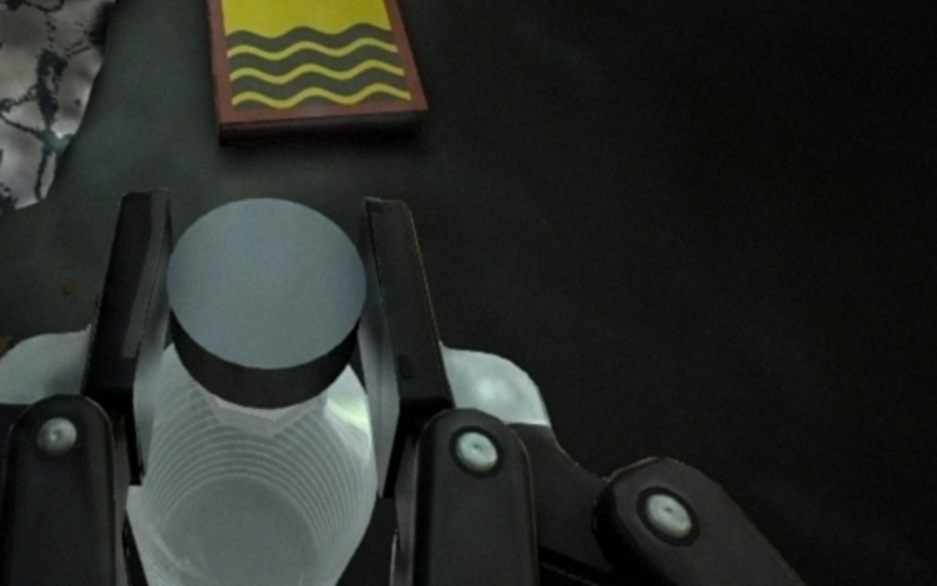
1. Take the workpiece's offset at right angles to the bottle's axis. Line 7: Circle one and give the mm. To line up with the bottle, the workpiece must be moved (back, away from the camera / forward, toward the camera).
Back, away from the camera, 3.8 mm

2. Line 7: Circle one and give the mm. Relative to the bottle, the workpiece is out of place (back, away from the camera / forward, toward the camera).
Forward, toward the camera, 3.8 mm

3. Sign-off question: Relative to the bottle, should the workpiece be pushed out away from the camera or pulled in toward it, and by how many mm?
Out away from the camera, 3.8 mm

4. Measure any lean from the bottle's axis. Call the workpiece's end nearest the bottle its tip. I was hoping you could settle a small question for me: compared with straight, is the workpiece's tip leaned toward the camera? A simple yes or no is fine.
Yes

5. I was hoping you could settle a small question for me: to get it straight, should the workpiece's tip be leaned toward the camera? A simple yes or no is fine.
No

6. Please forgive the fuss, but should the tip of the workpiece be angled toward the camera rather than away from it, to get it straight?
No
